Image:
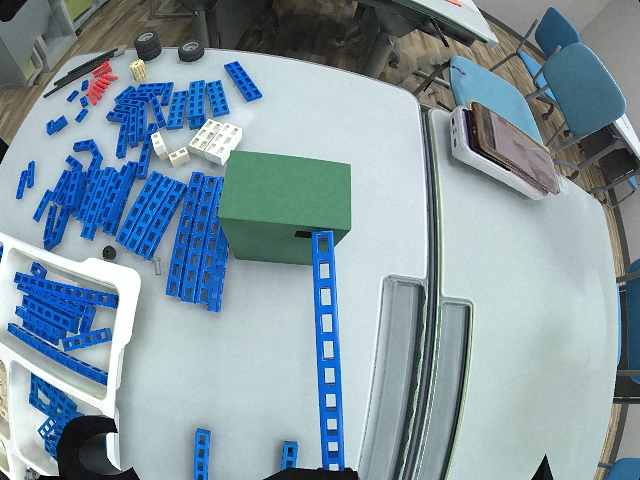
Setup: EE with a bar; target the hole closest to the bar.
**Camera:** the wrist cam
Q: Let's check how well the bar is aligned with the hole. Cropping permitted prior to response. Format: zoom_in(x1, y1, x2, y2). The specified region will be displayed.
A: zoom_in(280, 200, 400, 320)
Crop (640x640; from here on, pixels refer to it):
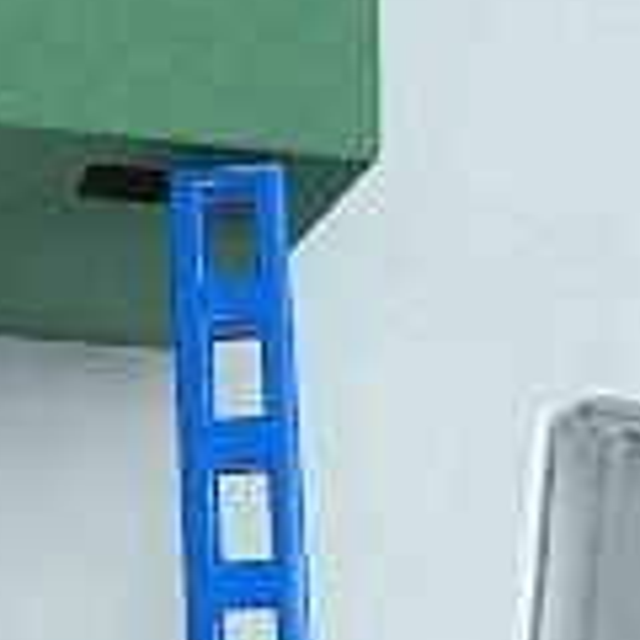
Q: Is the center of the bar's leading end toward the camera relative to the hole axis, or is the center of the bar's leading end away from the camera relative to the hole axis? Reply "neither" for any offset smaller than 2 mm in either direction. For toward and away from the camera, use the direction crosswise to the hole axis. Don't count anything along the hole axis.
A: Toward
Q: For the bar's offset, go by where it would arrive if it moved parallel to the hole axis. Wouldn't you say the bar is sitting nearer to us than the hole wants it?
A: Yes
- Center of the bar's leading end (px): [227, 180]
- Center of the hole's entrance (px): [148, 186]
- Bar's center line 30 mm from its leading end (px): [245, 527]
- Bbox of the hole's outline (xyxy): [75, 162, 224, 208]
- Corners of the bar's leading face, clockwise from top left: [166, 169], [282, 161], [284, 190], [175, 197]
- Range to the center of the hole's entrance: 13.3 cm
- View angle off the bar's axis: 71 deg
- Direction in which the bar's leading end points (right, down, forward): [-0.05, -0.95, 0.30]
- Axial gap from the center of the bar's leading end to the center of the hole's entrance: 0.9 mm
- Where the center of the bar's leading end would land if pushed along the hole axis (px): [227, 169]
